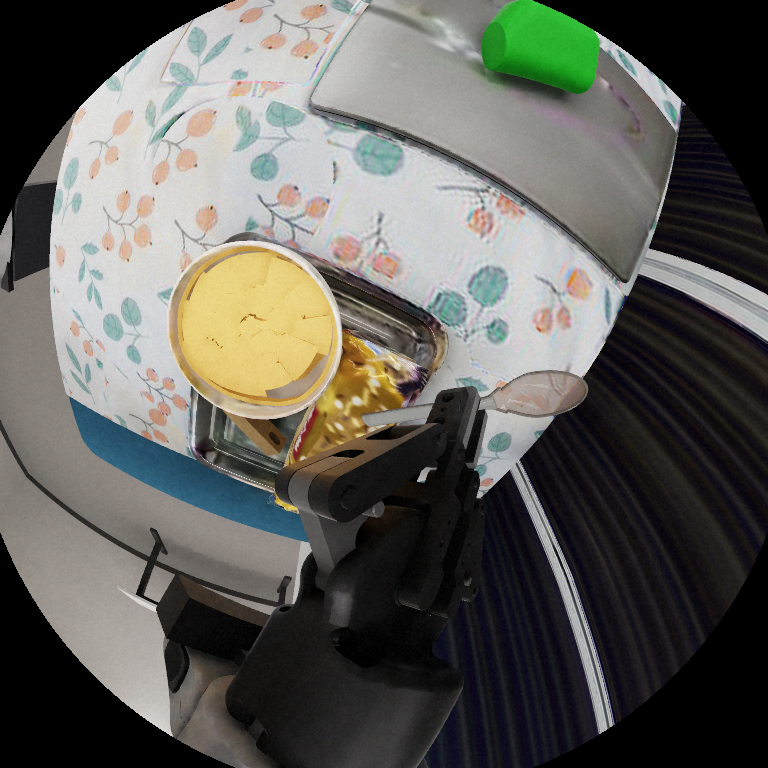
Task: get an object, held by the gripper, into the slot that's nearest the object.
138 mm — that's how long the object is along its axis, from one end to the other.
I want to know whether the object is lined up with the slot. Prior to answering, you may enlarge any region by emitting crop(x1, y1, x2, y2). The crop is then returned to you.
crop(240, 310, 470, 540)
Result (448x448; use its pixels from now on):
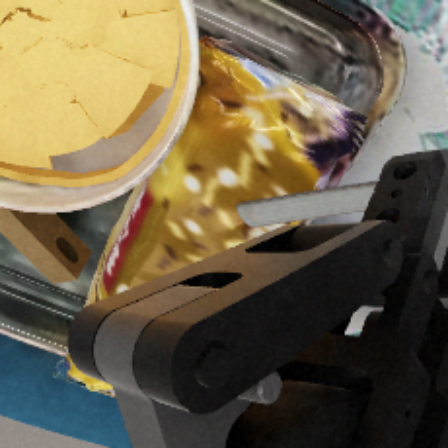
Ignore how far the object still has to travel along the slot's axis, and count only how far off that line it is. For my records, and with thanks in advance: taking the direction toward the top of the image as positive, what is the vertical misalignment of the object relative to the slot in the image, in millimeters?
-2.3 mm
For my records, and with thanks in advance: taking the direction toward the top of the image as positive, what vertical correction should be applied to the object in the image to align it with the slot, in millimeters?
+2.3 mm
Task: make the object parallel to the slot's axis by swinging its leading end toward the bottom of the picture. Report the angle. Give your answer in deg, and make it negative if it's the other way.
5
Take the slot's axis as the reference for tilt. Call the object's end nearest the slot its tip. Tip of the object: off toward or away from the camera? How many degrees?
Away, 7°
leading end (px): (242, 215)
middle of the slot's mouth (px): (67, 249)
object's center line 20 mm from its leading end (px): (289, 209)
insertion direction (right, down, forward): [-0.85, 0.26, 0.46]
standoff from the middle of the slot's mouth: 97.4 mm
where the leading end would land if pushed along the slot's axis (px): (69, 254)
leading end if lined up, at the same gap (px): (240, 209)
